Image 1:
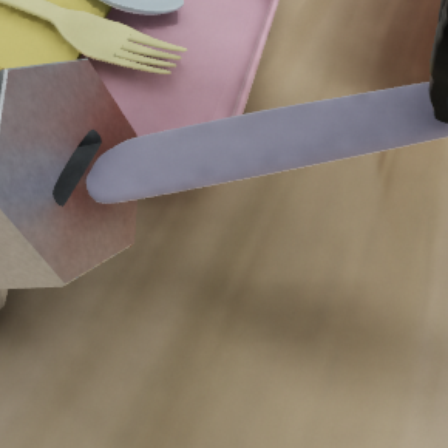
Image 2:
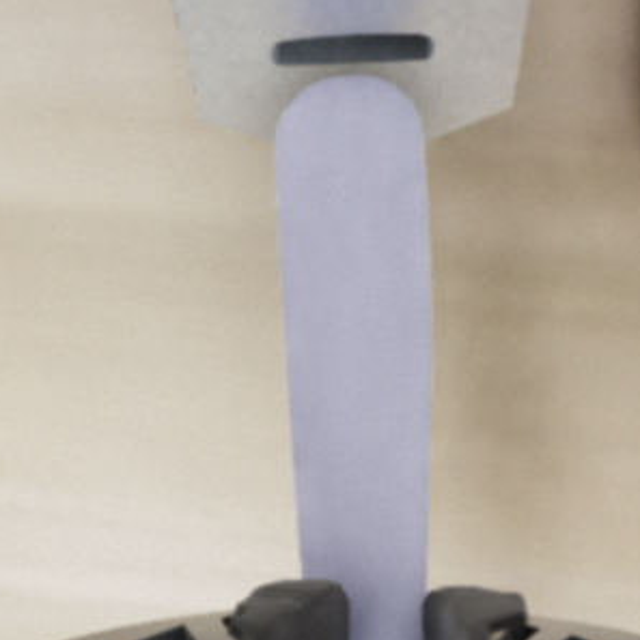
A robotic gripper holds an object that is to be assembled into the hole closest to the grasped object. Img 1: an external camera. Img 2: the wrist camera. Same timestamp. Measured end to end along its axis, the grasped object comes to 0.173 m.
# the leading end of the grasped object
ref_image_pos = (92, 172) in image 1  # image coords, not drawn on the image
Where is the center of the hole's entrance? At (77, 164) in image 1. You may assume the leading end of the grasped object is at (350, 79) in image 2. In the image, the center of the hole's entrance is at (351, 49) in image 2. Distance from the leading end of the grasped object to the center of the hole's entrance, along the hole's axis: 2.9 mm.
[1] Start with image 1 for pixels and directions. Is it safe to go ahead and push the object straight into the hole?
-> Not yet. Shift the object 2 mm toward the top of the picture and 1 mm nearer to the camera. Then slide it straight in.
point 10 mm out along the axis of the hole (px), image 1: (112, 158)
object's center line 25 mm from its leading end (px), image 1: (188, 155)
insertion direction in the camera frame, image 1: [-0.83, 0.15, 0.54]
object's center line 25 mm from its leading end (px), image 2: (350, 232)
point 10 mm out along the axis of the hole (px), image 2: (352, 107)
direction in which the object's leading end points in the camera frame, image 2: [0.01, -0.92, 0.39]
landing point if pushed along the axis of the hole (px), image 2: (350, 62)
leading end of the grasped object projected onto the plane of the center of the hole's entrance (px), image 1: (82, 173)
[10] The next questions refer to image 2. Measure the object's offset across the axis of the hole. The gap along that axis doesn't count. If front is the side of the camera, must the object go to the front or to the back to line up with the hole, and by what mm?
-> To the front, 2 mm.
